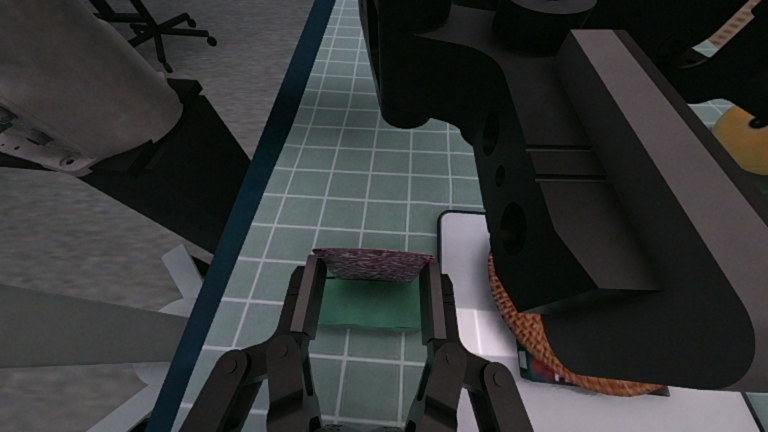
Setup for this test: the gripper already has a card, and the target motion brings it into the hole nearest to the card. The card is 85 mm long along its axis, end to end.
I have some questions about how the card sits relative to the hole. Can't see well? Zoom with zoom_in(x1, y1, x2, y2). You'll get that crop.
zoom_in(310, 170, 480, 340)
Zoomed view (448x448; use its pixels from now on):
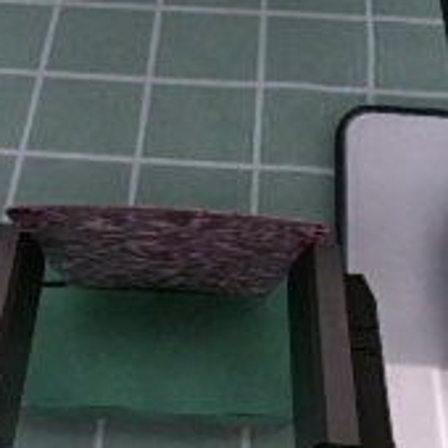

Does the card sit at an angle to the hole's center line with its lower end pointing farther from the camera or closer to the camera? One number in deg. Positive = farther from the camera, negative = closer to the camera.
6.3

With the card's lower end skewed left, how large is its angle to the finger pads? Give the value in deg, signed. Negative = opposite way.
-0.1

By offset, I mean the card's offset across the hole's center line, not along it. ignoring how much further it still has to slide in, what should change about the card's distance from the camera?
make it farther
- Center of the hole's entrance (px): (128, 285)
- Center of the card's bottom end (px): (167, 290)
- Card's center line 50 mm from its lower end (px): (167, 255)
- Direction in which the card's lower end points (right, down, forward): [-0.04, 0.39, 0.92]
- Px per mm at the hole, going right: 3.4

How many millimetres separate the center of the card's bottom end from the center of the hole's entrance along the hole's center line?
Unclear at this size: about 0 to 21 mm. A closer look would help.
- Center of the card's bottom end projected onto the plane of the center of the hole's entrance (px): (168, 295)
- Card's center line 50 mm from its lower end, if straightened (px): (156, 232)
